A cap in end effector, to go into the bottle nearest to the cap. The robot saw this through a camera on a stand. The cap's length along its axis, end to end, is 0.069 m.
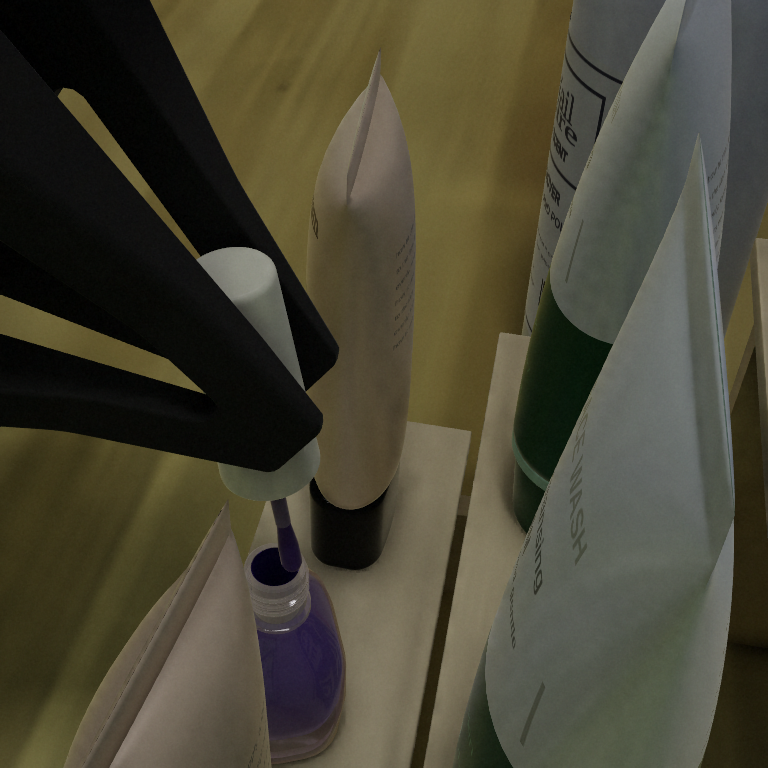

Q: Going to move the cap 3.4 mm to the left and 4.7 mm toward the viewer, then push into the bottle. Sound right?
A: Not yet. That move goes the wrong way. Tilt the cap's top 7 degrees to the right and 2 degrees toward the viewer, pivoting on its bottom. Move the cap 3.4 mm to the left and 4.7 mm away from the viewer. Then slide it straight in.
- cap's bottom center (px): [292, 566]
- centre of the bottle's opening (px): [275, 566]
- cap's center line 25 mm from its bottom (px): [272, 474]
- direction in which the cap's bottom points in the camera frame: [0.09, 0.73, 0.67]
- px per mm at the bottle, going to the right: 5.2
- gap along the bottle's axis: 6.0 mm
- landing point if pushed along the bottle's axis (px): [293, 585]
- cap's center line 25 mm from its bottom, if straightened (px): [289, 477]
